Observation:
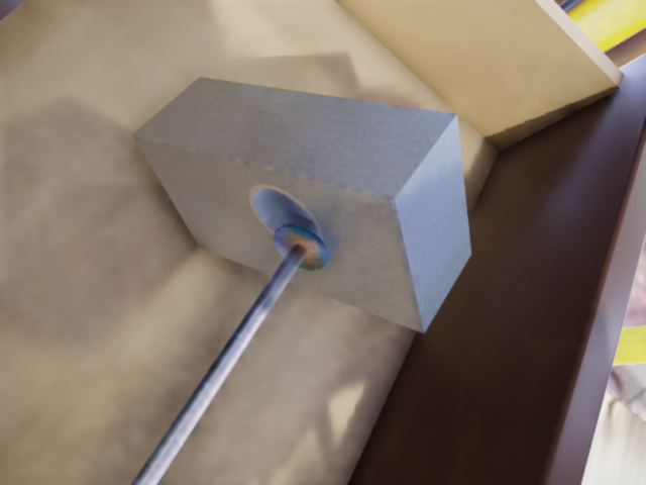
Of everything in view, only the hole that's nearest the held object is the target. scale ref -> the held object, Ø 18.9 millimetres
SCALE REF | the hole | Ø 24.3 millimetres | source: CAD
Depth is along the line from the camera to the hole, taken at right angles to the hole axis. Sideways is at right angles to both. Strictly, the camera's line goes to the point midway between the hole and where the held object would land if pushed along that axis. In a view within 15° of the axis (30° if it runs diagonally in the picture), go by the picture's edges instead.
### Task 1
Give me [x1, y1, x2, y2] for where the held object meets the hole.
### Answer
[100, 140, 440, 480]
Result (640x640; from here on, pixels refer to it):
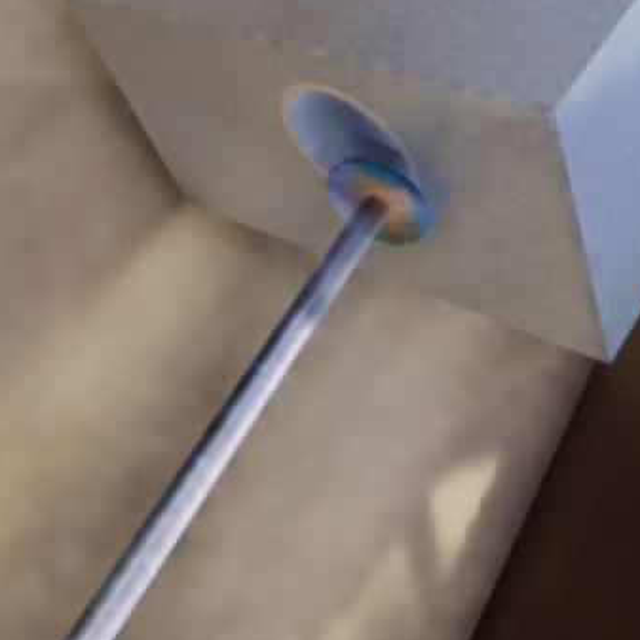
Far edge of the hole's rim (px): (328, 175)
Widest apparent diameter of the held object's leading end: 115 px
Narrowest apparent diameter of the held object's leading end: 65 px
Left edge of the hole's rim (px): (291, 100)
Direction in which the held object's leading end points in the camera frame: [0.44, -0.68, 0.58]
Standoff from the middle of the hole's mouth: 2.4 mm
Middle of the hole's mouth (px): (348, 148)
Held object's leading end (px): (381, 198)
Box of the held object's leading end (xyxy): [330, 154, 433, 239]
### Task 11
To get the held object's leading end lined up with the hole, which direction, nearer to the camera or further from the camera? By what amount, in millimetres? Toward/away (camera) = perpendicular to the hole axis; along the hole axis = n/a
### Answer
1.6 mm nearer
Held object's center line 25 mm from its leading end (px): (305, 312)
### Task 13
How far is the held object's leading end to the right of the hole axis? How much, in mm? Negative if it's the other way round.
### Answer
9.2
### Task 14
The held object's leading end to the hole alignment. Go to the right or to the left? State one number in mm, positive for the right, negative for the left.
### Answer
-9.2
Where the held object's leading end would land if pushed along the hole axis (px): (389, 188)
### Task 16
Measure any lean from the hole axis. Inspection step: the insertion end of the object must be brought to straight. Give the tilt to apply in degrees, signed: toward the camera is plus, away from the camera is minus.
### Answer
7.5°
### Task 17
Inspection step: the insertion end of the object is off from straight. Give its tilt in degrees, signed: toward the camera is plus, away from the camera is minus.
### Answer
-7.5°
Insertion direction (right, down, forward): [0.54, -0.69, 0.48]
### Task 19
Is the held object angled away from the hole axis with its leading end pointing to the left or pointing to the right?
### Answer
Left
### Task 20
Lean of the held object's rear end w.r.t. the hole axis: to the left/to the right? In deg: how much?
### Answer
4.3° right
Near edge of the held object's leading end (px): (403, 172)
